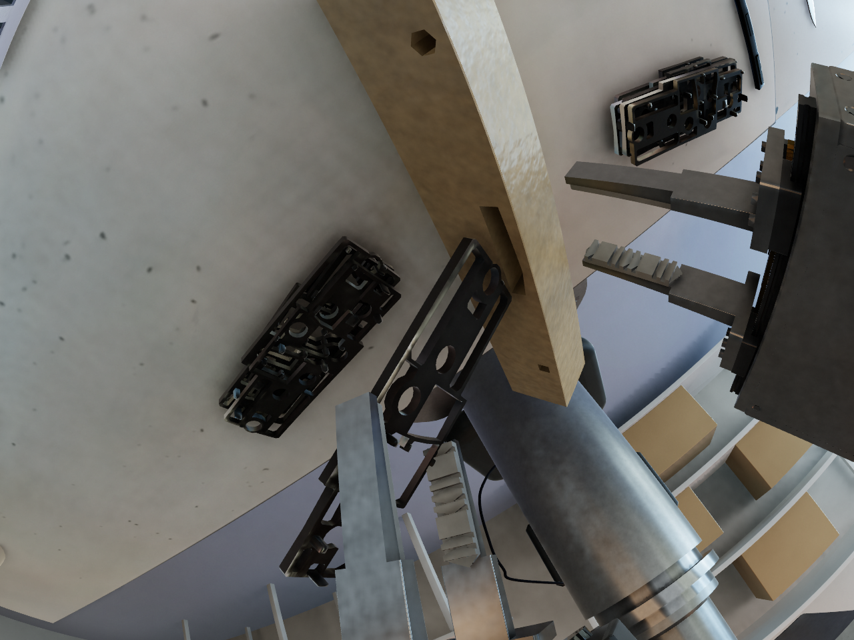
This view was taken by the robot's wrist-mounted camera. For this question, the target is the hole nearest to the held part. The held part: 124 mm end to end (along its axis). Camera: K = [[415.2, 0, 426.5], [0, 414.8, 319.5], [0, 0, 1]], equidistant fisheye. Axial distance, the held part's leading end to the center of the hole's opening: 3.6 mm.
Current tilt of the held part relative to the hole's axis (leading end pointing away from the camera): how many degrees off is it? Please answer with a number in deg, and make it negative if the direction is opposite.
-13
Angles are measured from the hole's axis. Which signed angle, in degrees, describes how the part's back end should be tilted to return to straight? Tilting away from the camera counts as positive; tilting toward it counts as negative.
-13°
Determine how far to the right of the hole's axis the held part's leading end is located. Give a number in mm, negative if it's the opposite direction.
-2
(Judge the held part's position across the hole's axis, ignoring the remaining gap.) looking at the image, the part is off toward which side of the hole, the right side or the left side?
the left side
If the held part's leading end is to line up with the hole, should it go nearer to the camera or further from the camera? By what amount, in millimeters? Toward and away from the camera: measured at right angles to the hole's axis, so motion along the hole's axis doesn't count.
4 mm nearer
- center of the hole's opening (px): [507, 254]
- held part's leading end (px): [494, 264]
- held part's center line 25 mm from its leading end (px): [459, 326]
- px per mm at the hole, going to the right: 2.9
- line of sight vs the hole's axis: 53°
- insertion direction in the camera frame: [0.49, -0.77, 0.40]
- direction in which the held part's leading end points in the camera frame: [0.50, -0.85, 0.19]
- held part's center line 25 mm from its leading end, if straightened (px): [461, 320]
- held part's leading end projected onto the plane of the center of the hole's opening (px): [498, 257]
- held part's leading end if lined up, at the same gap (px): [502, 262]
